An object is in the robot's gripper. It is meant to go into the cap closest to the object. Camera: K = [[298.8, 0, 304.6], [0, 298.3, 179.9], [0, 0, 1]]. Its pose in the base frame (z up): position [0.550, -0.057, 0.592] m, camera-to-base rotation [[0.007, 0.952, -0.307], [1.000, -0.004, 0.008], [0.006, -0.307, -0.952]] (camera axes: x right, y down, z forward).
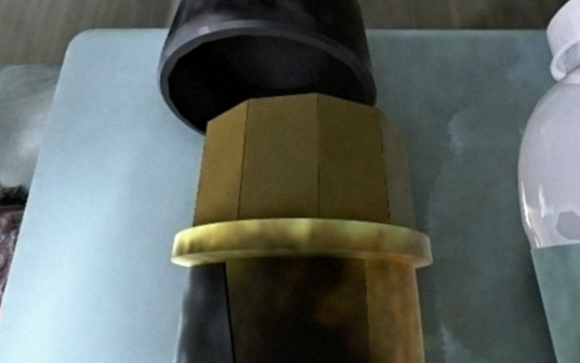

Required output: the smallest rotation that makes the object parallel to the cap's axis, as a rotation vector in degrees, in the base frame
[0, 1, -1]
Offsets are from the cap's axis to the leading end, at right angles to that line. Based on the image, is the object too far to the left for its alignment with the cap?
No
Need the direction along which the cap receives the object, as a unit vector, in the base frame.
[-1.00, 0.02, -0.04]
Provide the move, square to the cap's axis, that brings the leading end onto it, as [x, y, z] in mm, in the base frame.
[-0.2, -8.5, 0.2]
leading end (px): [303, 153]
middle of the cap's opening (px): [270, 110]
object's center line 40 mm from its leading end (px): [301, 343]
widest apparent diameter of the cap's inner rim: 198 px
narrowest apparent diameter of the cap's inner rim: 112 px
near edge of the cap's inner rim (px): [266, 34]
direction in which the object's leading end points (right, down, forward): [0.01, -0.93, 0.36]
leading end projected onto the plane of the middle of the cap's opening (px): [304, 111]
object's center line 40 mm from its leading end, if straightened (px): [299, 342]
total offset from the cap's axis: 8.5 mm
